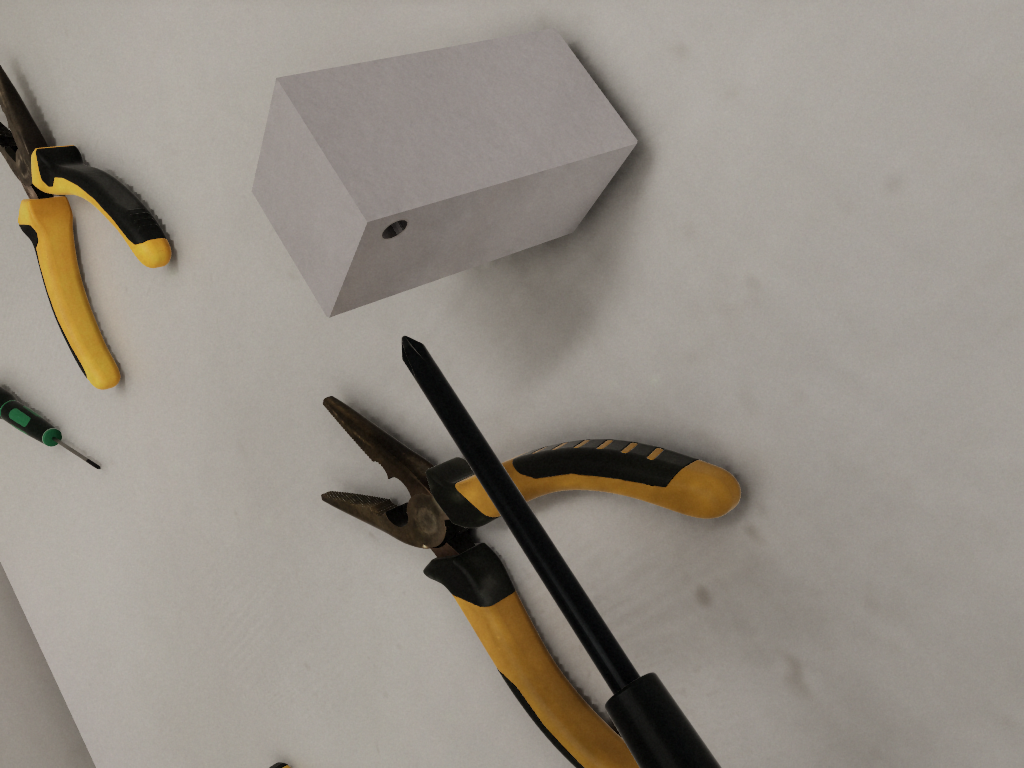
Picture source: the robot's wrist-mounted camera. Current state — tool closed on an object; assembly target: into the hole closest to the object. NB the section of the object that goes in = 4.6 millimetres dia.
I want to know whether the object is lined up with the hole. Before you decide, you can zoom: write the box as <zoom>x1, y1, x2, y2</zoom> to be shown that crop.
<zoom>190, 110, 580, 500</zoom>
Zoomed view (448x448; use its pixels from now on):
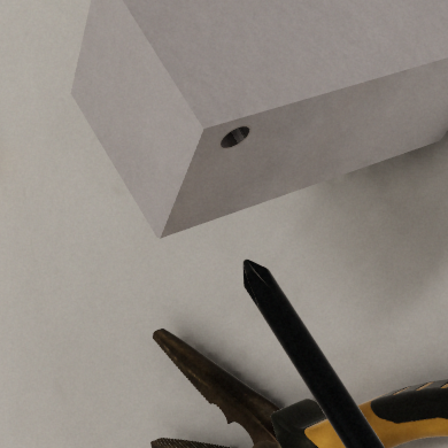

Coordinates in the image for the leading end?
[245, 261]

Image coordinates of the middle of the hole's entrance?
[235, 137]

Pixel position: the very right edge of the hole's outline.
[249, 128]

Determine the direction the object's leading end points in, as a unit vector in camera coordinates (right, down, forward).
[-0.50, -0.73, 0.46]

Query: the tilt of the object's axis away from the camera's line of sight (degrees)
56°

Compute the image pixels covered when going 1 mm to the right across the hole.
6.2

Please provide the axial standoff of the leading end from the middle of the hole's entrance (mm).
19.8 mm

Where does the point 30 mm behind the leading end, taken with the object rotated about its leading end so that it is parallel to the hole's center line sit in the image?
[347, 425]

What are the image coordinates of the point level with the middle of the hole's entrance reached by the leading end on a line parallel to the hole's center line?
[182, 159]

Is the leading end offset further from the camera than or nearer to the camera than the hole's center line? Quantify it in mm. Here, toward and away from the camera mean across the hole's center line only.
nearer, 3.0 mm

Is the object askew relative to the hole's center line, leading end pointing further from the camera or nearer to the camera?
further

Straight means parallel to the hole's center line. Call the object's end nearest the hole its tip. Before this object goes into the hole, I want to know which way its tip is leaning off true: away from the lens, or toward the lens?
Away from the lens
